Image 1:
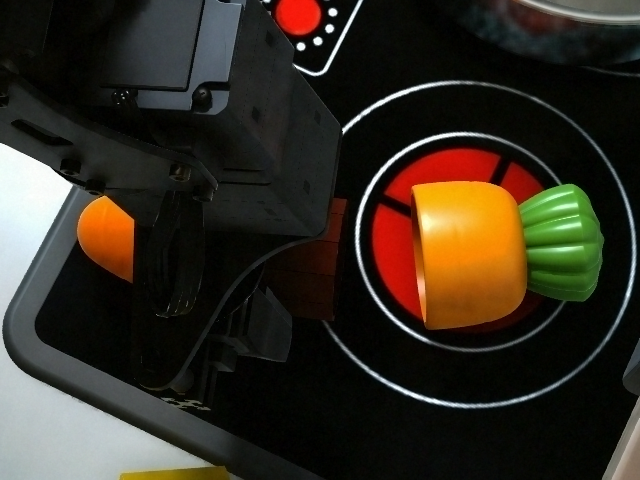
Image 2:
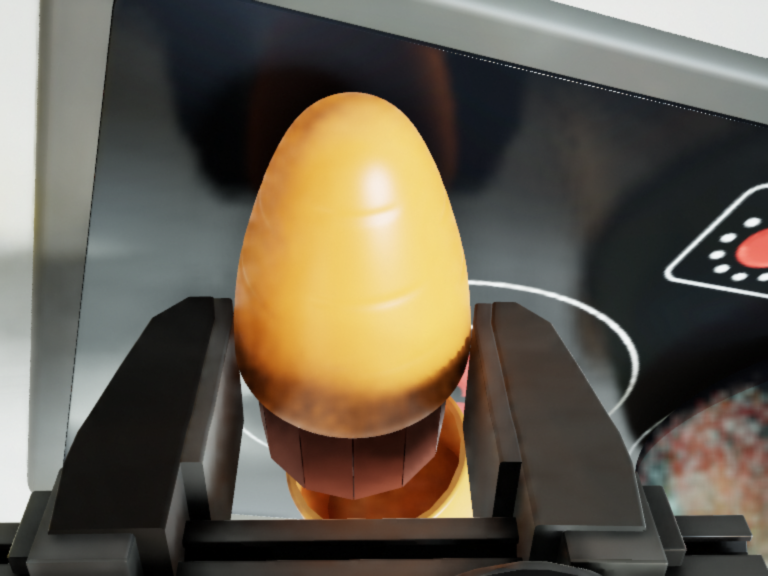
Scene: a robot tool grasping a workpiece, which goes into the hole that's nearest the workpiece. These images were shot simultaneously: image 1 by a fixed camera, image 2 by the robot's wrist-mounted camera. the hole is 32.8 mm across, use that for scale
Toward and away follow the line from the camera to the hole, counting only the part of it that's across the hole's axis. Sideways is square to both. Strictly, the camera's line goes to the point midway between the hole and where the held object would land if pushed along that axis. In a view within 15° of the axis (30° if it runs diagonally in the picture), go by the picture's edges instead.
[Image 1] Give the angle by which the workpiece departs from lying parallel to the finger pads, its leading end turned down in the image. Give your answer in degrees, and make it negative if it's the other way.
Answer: 0
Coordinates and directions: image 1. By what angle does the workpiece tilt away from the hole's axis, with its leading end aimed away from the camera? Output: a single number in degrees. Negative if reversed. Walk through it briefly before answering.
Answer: If it were straight, the workpiece would be seen about 89° from end-on
It's seen about 93° from end-on
Its rear end leans 93 - 89 = 4° farther from the camera, so its leading end points closer to the camera
Final answer: -4
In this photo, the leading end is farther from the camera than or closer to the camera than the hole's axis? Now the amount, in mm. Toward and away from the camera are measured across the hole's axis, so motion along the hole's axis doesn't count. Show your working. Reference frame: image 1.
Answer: Image 1: leading end at (341, 260), hole at (418, 258)
Image 2: leading end at (353, 416), hole at (375, 450)
Let g be the gap along the axis, d the offset away from image 1's camera, and s the offset downward in image 1
s ≈ -1.4 mm
In image 1 it looks 19.7 mm out along the axis: 1.0 g + 0.05 d = 19.7
In image 2 it looks 7.0 mm out along the axis: 0.52 g + 0.69 d + 0.51 s = 7.0
Solving: g = 19.9 mm, d = -3.8 mm
Final answer: 3.8 mm closer
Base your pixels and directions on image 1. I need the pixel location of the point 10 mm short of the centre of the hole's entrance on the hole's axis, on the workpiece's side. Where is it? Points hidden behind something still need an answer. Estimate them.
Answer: (380, 261)
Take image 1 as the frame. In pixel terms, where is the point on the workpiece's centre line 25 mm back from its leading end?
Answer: (244, 247)
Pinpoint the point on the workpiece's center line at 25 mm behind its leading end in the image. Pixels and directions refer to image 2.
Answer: (353, 331)
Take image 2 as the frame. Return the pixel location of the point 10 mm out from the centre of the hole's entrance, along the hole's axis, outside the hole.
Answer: (364, 425)
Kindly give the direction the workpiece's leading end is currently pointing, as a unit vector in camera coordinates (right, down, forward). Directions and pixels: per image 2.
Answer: [-0.03, 0.64, 0.77]
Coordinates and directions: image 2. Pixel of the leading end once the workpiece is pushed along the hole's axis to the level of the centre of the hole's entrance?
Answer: (377, 468)
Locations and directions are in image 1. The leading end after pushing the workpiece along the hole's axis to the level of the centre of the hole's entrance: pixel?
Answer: (419, 252)
